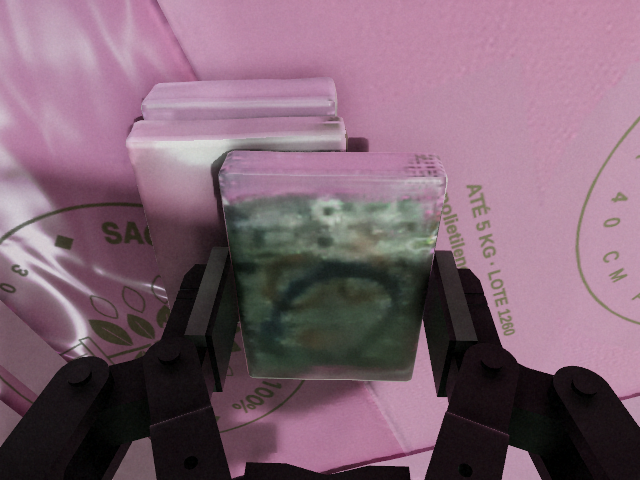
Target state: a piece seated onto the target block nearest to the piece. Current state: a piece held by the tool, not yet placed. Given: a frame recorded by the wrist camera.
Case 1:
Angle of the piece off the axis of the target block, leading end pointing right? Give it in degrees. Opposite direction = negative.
4

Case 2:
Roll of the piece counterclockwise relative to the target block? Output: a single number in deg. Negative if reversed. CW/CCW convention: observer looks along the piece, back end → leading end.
-1

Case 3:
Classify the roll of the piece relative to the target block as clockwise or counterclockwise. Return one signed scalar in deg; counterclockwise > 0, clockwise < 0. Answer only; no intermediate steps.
-1

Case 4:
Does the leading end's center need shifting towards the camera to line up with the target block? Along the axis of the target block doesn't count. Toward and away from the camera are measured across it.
Yes

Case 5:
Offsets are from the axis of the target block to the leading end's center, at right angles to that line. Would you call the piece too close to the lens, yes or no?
No

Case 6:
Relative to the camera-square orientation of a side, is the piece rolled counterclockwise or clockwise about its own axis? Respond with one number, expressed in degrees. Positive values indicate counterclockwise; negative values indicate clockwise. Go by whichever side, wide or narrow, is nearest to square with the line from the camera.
0

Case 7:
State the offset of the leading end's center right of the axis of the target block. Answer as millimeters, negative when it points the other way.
25.4

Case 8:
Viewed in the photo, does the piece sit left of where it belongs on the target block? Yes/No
No

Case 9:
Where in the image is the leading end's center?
(331, 265)

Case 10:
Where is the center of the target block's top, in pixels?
(249, 244)

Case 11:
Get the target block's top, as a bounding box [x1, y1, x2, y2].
[120, 133, 349, 328]

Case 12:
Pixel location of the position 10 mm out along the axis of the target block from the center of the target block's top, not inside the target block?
(246, 265)

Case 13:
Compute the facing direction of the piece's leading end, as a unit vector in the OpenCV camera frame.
[0.03, -0.62, 0.79]

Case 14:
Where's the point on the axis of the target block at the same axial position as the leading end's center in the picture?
(248, 252)

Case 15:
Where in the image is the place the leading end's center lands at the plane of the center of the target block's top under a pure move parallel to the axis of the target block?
(330, 257)

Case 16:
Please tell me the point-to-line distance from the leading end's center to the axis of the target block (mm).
25.9
